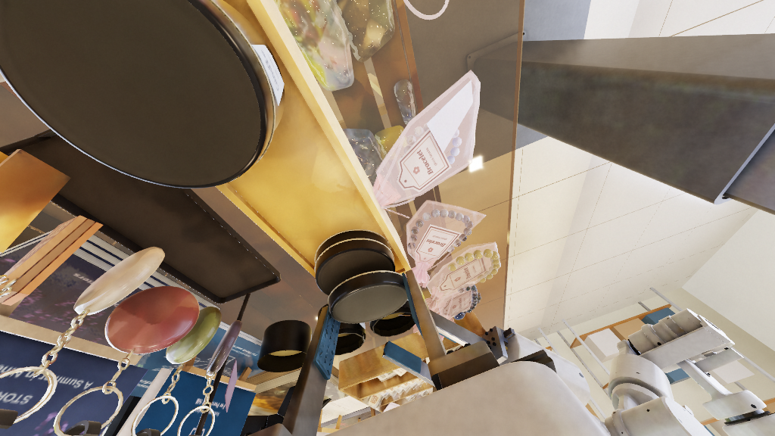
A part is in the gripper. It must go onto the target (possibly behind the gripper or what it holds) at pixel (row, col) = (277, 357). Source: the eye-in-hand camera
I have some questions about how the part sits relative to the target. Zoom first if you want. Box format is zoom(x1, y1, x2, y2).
zoom(260, 190, 430, 360)
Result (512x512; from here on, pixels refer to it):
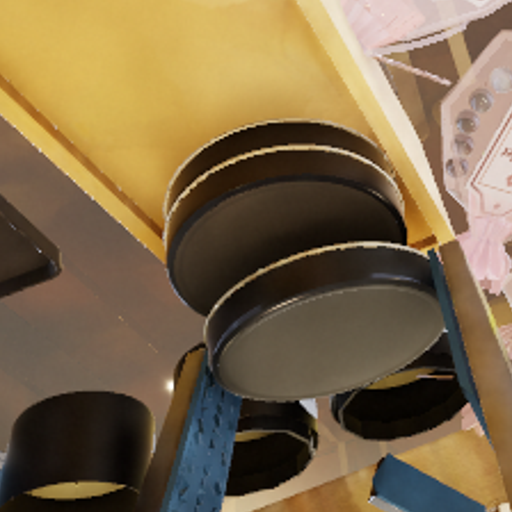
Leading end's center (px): [328, 312]
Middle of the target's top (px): [291, 262]
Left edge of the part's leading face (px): [205, 342]
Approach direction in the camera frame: [-0.20, -0.59, 0.78]
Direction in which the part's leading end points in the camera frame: [-0.26, -0.68, 0.69]
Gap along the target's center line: 7 mm
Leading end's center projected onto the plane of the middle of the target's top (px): [324, 291]
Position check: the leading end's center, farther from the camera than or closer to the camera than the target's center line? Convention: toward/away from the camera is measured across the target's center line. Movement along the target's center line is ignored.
Farther
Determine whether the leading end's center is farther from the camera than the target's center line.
Yes
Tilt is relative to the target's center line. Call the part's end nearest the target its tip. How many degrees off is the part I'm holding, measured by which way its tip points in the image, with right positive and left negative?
-3°
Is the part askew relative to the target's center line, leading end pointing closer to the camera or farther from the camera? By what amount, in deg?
Closer, 7°
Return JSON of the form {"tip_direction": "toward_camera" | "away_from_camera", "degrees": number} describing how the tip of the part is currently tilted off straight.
{"tip_direction": "toward_camera", "degrees": 7}
